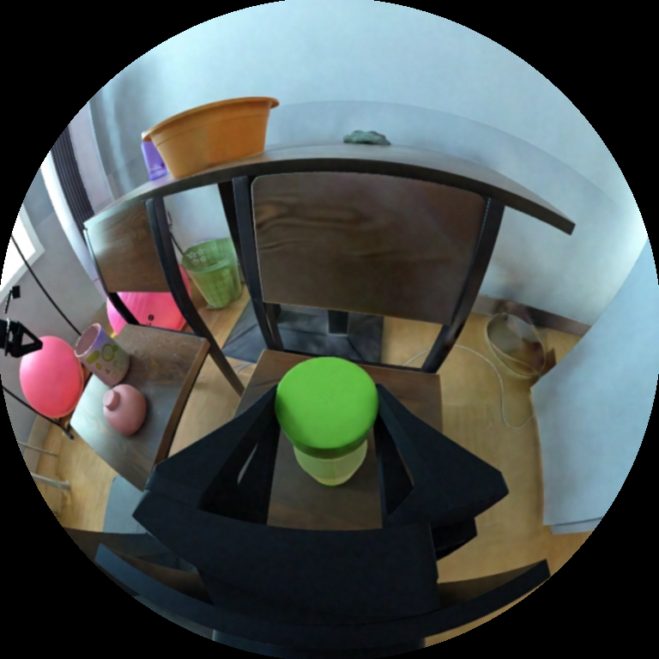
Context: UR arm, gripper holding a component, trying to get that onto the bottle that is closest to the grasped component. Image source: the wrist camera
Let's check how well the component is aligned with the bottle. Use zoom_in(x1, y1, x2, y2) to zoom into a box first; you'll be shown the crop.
zoom_in(240, 350, 410, 520)
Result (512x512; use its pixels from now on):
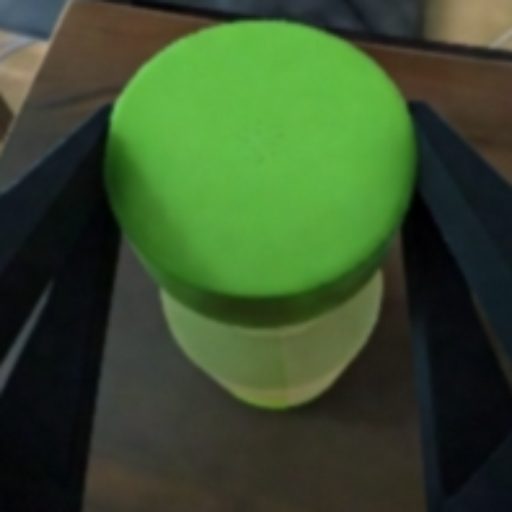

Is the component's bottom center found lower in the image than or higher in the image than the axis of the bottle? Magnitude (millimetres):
Lower, 4.7 mm

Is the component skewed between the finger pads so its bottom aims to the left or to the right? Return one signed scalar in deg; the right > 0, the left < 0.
1.8

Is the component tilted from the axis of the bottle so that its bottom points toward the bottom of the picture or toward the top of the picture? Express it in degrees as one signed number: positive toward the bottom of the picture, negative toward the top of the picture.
4.0

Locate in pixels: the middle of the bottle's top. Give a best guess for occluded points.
[268, 255]

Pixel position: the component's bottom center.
[262, 198]

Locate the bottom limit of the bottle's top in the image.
[268, 332]

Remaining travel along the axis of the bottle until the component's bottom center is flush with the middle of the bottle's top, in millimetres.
Can't tell exactly from nearly end-on: probably 56 to 76 mm. A side view would help.

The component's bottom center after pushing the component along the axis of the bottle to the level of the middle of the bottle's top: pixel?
[270, 272]

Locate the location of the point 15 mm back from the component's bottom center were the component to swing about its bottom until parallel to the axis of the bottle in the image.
[259, 168]
